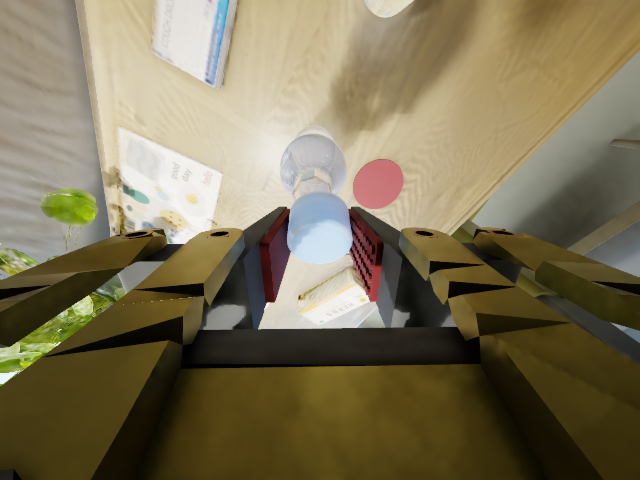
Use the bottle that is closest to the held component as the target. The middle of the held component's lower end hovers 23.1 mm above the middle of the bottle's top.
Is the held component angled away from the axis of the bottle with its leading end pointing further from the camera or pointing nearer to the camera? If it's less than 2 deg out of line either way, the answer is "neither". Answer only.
nearer
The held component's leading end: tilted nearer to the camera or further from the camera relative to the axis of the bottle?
nearer
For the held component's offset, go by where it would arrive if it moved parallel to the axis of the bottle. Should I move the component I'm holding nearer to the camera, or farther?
I should move it nearer.
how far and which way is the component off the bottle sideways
3.7 mm right
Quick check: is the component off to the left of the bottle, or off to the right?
It's off to the right.
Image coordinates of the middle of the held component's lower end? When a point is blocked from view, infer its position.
(319, 215)
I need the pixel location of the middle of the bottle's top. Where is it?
(312, 196)
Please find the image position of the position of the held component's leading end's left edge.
(290, 215)
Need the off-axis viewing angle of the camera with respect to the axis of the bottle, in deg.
20.5 deg
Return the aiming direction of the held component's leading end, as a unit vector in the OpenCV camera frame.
[-0.02, -0.73, 0.68]
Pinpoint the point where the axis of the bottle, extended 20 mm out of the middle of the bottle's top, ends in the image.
(312, 209)
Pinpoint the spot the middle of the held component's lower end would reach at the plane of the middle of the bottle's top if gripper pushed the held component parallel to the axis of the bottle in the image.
(318, 199)
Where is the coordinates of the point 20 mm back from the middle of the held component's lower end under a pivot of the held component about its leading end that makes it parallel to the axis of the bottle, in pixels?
(320, 234)
